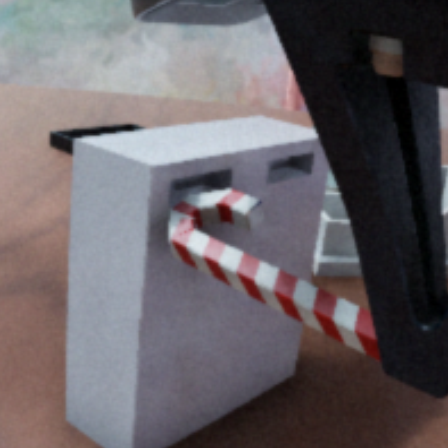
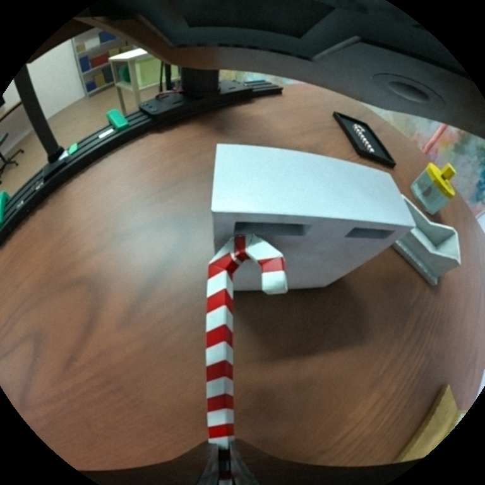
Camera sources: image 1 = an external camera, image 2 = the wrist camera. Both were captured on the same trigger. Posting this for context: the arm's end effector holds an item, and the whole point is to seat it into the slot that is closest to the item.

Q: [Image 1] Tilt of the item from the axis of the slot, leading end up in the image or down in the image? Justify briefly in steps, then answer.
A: Leading end at (181, 211)
50 mm back along its center line: (333, 281)
If it were straight, that would be at (337, 272)
The difference has a component of 10.0 px down in the image
At about 4.33 px/mm, that's 10.0 / 4.33 = 2.3 mm
Its tail end leans asin(2.3 / 50) = 3° that way, so its leading end points up in the image
=> up
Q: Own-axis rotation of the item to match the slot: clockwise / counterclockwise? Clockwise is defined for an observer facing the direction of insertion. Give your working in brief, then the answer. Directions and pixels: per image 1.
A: Across its leading end, its midline runs from (167, 222) to (194, 201)
Matched to the slot, that would run from (166, 215) to (194, 208)
So it's rolled about 25° counterclockwise
=> clockwise
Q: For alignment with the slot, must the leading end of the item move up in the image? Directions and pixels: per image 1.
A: yes
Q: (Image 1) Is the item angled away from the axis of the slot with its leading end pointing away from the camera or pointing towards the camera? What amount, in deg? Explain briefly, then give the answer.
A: Leading end at (181, 211)
50 mm back along its center line: (333, 281)
If it were straight, that would be at (337, 272)
The difference has a component of 0.5 px towards the camera
At about 1.88 px/mm, that's 0.5 / 1.88 = 0.3 mm
Its tail end leans asin(0.3 / 50) = 0° that way
=> 0 deg
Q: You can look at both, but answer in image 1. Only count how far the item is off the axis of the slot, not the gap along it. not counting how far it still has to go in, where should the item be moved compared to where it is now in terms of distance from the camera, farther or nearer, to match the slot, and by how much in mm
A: farther, 5.9 mm
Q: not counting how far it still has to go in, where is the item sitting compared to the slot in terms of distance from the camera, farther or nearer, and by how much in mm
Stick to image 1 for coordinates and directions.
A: nearer, 5.9 mm
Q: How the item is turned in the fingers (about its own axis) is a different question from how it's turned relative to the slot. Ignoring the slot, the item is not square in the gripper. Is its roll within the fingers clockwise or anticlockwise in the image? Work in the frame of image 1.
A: Anticlockwise
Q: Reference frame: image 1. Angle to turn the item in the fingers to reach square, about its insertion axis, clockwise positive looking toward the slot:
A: +25°
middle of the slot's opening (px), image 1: (201, 187)
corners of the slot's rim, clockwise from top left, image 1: (170, 180), (233, 168), (230, 193), (168, 208)
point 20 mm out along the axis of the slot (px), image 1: (258, 207)
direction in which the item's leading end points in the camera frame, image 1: [-0.71, -0.32, 0.62]
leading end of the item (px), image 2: (245, 238)
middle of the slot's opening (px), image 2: (273, 229)
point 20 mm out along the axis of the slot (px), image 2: (280, 289)
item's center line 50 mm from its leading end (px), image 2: (247, 391)
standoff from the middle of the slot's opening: 0.9 mm
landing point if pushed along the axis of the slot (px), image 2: (245, 236)
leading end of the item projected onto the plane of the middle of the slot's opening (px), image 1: (178, 210)
